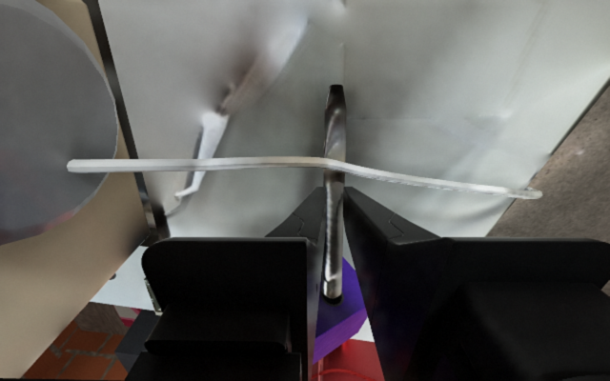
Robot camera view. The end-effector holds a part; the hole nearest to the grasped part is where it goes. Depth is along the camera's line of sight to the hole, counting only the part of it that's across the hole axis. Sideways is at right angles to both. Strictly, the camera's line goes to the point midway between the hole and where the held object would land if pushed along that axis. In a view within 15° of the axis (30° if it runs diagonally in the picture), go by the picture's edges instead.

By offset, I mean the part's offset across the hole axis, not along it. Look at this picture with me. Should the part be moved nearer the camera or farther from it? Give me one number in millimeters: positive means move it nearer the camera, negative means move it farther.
-5 mm
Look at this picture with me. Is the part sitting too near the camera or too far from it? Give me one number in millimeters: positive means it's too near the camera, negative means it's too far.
+5 mm
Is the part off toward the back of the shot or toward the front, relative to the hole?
Toward the front
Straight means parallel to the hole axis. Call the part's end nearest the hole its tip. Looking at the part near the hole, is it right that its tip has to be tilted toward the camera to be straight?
No
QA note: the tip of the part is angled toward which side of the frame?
Right
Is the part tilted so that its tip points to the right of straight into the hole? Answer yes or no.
yes
